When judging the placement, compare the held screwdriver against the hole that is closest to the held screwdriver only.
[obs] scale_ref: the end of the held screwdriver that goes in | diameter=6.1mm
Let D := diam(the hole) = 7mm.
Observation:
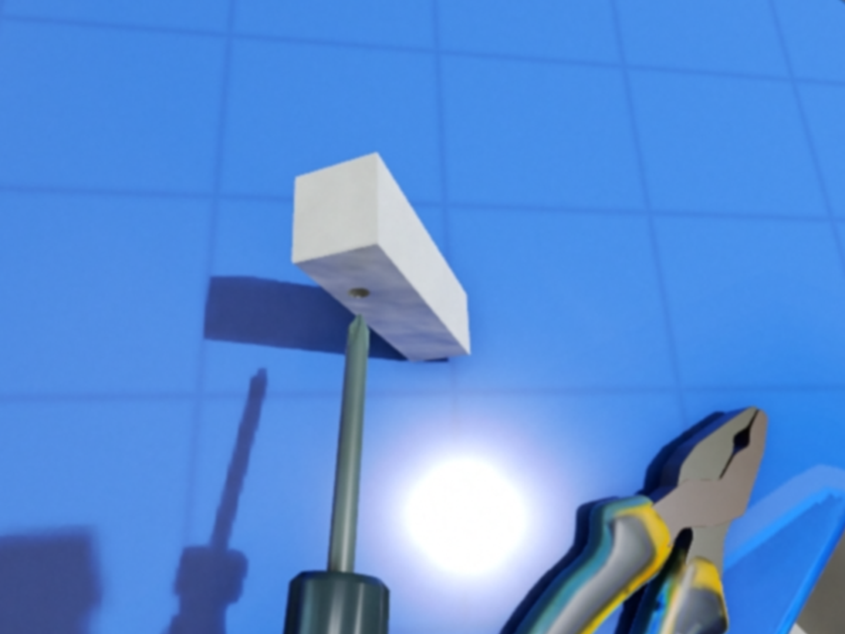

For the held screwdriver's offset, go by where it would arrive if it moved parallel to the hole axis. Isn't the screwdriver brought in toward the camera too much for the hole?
Yes

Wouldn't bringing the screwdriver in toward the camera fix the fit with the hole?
No

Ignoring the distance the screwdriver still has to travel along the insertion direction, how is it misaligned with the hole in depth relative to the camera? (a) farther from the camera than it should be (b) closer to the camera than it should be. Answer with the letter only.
b

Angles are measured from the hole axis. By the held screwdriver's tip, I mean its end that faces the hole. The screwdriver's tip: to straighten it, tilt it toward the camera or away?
Toward, by 11°.

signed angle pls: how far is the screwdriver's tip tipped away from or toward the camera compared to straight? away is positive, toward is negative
+11°

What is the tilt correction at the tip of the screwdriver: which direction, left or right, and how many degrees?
Left, 4°

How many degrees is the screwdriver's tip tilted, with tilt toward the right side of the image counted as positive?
4°
